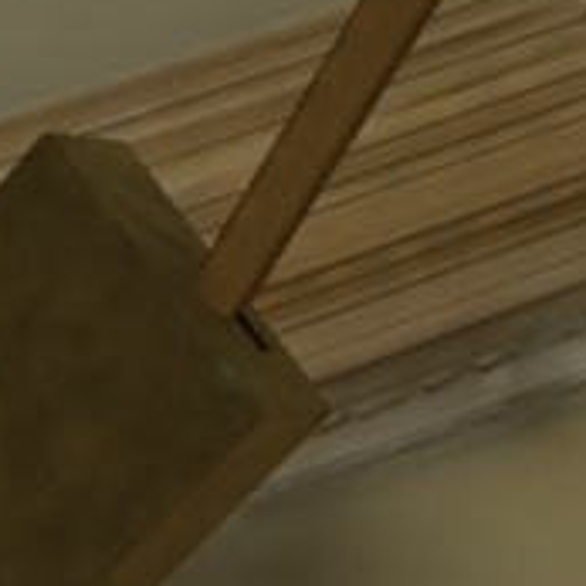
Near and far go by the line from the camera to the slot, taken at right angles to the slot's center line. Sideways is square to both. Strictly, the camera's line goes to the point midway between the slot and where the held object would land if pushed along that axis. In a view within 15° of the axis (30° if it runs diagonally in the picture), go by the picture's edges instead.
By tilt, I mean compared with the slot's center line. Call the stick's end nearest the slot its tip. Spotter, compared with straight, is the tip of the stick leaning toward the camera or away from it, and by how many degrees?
Away from the camera, 8°
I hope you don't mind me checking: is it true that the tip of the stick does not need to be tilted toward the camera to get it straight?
No
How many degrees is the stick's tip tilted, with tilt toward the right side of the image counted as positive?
10°
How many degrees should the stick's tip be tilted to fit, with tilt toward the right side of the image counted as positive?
-10°
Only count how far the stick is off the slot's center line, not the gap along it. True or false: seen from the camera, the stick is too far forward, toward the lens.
True
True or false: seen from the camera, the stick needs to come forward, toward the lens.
False
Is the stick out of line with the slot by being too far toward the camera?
Yes
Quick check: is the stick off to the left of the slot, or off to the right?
It's off to the left.
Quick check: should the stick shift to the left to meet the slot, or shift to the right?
It should shift to the right.
